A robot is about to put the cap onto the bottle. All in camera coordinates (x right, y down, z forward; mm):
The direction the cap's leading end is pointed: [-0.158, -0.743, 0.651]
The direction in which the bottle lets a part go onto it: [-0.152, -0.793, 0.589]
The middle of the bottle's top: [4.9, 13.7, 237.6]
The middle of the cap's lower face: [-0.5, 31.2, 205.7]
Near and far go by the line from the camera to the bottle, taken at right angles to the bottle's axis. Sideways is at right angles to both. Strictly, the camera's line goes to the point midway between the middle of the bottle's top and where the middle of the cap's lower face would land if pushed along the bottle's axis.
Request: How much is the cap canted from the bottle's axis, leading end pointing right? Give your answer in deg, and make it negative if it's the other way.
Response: -1

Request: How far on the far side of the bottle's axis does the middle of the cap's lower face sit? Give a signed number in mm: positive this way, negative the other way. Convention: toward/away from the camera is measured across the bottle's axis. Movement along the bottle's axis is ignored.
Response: -16.1

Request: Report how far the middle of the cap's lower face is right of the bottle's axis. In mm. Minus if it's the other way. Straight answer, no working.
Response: -8.7

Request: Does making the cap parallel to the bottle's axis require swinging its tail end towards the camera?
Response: no
